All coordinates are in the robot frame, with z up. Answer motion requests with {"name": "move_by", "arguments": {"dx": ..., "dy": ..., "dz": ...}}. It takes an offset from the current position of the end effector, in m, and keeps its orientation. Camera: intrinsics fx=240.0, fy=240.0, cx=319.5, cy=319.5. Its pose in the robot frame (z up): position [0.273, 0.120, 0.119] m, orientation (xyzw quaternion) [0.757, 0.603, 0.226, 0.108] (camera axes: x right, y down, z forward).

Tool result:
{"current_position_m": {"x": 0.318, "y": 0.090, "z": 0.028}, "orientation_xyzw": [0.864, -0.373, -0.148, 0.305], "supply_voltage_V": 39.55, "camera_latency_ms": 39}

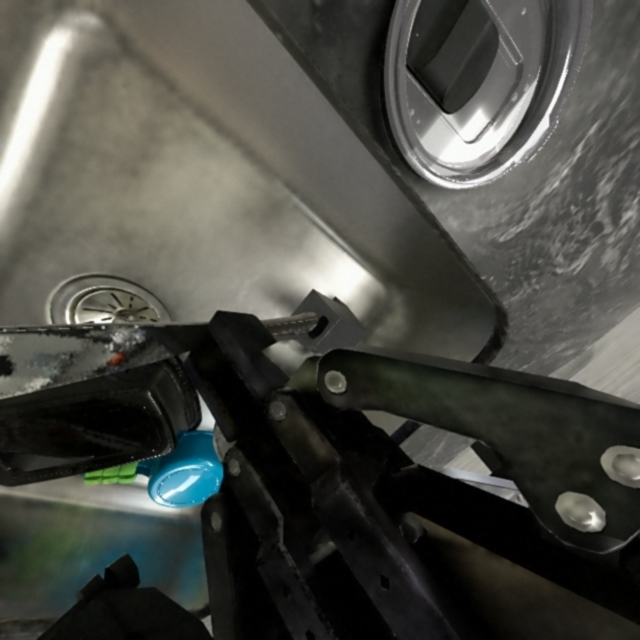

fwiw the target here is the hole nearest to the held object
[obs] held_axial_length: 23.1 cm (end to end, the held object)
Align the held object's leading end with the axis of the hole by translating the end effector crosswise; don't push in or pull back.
{"name": "move_by", "arguments": {"dx": 0.002, "dy": -0.002, "dz": -0.001}}
